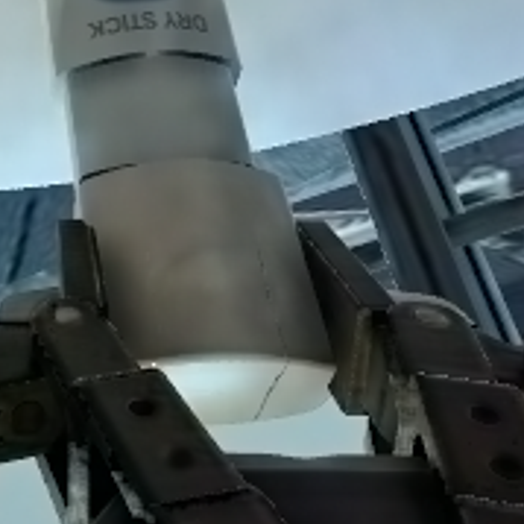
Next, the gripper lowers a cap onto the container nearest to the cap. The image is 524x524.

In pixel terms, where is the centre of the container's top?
(164, 187)
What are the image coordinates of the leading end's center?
(175, 202)
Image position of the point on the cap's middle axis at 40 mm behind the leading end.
(205, 368)
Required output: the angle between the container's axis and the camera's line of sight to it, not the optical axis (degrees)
64 degrees
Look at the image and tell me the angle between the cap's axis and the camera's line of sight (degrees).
53 degrees
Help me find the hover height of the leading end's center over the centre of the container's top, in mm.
4.1 mm
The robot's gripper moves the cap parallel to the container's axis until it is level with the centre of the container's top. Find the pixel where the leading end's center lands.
(172, 186)
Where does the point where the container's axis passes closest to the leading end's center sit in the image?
(167, 203)
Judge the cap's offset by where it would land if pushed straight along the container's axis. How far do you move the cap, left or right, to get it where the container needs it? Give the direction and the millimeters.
1.8 mm left
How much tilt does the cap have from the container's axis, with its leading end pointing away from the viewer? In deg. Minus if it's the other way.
+12
